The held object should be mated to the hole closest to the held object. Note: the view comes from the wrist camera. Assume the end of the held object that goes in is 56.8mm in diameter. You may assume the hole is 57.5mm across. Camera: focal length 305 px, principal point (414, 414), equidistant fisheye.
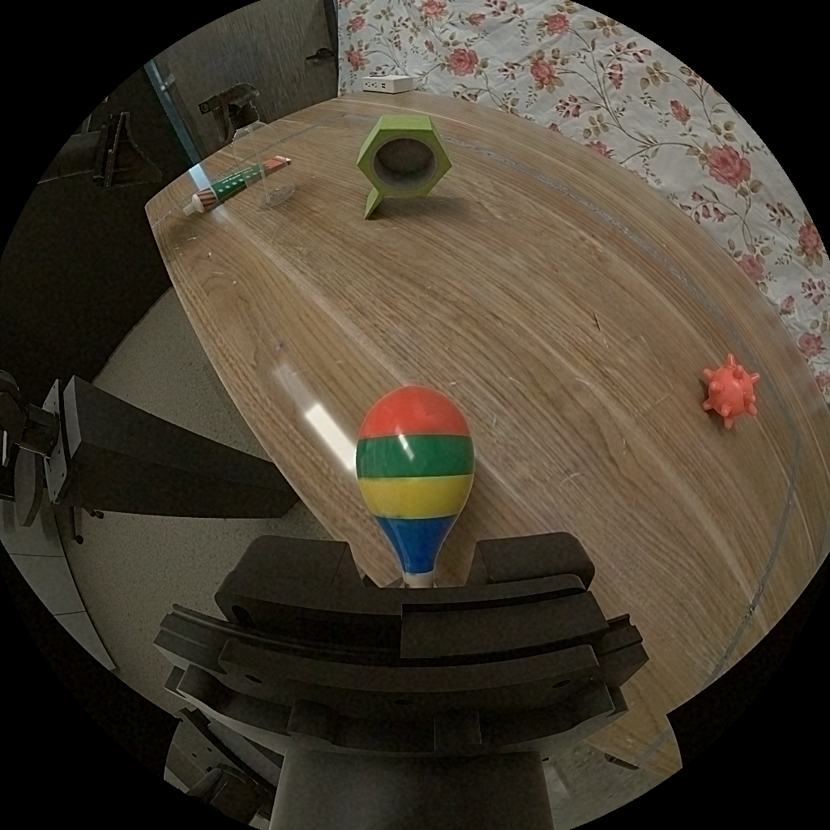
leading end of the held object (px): (413, 386)
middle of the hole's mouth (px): (404, 164)
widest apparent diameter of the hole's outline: 62 px
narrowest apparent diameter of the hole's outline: 50 px
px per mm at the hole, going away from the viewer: 0.9
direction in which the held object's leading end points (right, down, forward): [-0.03, -0.98, 0.18]
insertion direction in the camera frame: [-0.02, -0.95, 0.30]
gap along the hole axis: 228.0 mm
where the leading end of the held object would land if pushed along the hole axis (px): (408, 167)
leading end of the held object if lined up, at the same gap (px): (406, 383)
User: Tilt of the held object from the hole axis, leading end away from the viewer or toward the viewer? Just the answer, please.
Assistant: toward
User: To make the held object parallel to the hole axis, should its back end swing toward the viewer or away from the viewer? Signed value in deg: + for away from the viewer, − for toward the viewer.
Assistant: -7
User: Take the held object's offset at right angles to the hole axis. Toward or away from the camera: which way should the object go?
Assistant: Toward the camera
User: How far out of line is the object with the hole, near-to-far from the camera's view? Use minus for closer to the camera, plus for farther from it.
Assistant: +4.6 mm
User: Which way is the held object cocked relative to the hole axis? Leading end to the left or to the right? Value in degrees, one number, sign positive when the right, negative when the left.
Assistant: 0
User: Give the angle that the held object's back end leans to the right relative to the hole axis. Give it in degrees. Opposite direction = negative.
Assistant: 0
